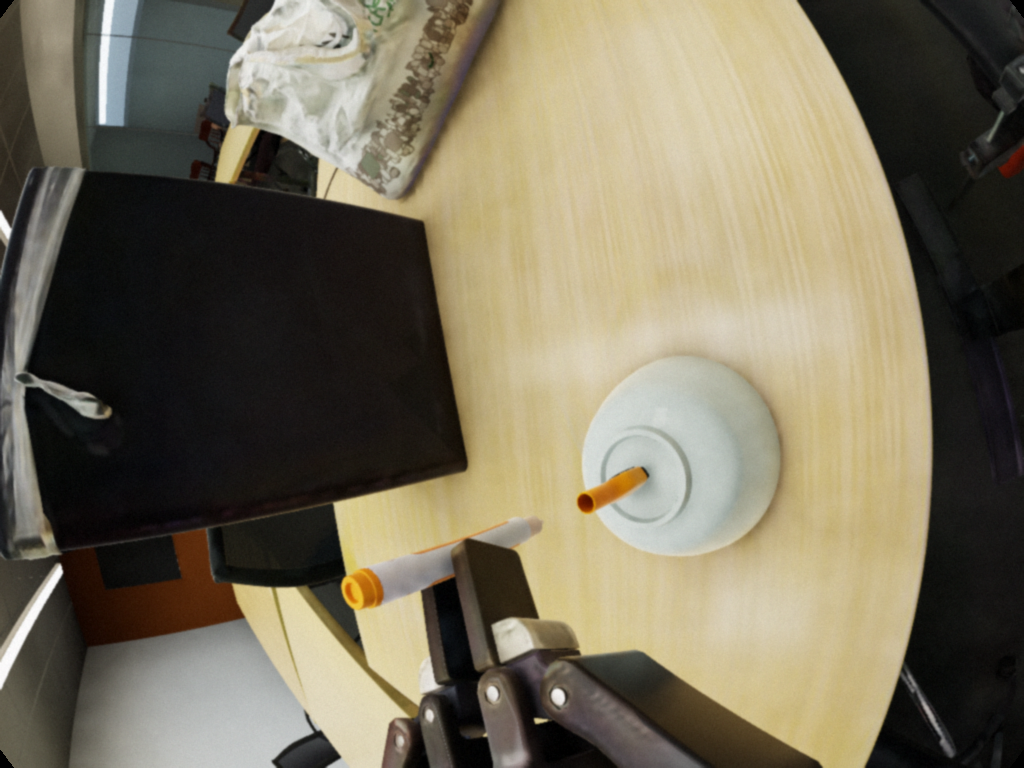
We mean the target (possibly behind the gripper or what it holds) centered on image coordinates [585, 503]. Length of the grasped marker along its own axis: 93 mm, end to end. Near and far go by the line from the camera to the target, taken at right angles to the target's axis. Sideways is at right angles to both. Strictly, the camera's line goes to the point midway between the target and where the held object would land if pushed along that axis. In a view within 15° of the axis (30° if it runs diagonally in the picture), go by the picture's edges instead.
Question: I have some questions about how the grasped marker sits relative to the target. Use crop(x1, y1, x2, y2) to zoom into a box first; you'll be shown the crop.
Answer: crop(490, 440, 640, 590)
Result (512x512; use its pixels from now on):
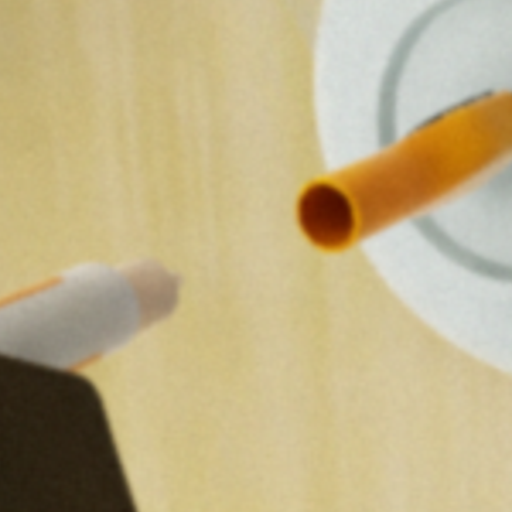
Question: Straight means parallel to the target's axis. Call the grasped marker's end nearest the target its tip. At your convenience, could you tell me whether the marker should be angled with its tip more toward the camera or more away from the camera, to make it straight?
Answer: Toward
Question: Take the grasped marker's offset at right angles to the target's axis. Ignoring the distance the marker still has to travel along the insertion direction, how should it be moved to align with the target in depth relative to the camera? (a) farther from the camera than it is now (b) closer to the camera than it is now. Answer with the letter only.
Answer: b
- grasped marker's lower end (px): (178, 278)
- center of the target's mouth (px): (326, 216)
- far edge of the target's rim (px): (302, 227)
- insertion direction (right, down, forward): [0.70, -0.05, 0.72]
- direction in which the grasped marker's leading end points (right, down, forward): [0.53, 0.06, 0.85]
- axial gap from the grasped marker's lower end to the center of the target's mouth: 27.4 mm
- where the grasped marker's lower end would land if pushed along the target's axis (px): (313, 219)
